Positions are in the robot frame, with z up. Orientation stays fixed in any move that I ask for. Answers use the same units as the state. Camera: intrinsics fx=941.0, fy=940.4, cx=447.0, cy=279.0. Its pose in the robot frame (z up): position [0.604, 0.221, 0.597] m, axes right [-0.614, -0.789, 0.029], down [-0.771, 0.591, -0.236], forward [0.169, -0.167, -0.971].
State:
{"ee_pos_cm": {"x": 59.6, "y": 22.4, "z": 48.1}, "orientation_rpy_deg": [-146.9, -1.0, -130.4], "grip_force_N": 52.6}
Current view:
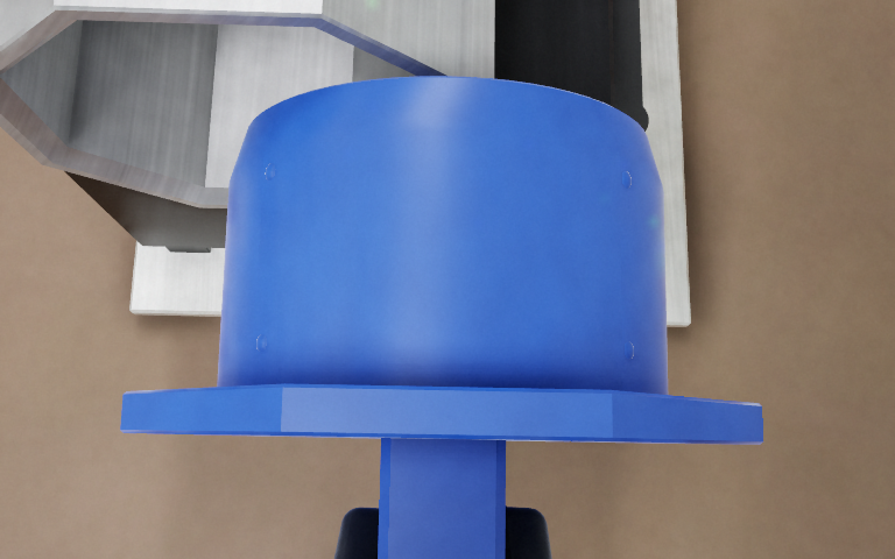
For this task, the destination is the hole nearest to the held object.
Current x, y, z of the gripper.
{"x": 59.6, "y": 22.4, "z": 48.1}
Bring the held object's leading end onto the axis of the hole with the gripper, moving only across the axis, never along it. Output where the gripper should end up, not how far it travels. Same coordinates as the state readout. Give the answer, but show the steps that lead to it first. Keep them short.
Now at {"x": 59.6, "y": 22.4, "z": 48.1}
Move by {"x": 1.5, "y": 1.9, "z": -0.4}
x: 59.6 + 1.5 = 61.1
y: 22.4 + 1.9 = 24.3
z: 48.1 - 0.4 = 47.7
Final answer: {"x": 61.1, "y": 24.3, "z": 47.7}
